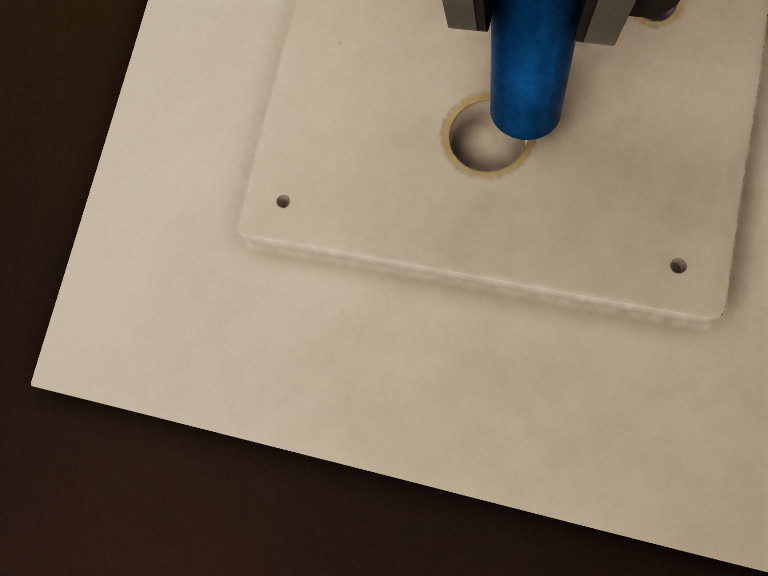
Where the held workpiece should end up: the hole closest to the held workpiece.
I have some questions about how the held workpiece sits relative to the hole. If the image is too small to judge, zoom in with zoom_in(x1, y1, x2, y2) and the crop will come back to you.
zoom_in(390, 0, 620, 230)
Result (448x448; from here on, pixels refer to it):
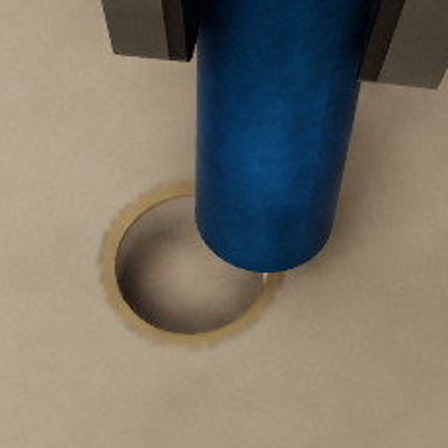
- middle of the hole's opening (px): (191, 262)
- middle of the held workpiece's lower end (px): (263, 217)
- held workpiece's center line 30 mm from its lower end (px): (284, 31)
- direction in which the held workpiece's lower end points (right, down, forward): [0.15, 0.31, 0.94]
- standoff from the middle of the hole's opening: 2.7 mm
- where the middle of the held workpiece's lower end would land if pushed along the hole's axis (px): (262, 228)

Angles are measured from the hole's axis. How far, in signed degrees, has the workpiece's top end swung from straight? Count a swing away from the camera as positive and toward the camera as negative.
+7.4°

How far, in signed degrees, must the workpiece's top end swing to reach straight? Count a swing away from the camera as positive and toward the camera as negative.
-7.4°

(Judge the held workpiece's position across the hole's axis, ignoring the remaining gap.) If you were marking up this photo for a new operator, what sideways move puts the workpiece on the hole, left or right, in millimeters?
Left, 8.0 mm

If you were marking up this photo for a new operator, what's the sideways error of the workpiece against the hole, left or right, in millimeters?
Right, 8.0 mm

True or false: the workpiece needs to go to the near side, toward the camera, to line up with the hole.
True

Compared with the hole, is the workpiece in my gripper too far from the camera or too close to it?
It's too far from the camera.
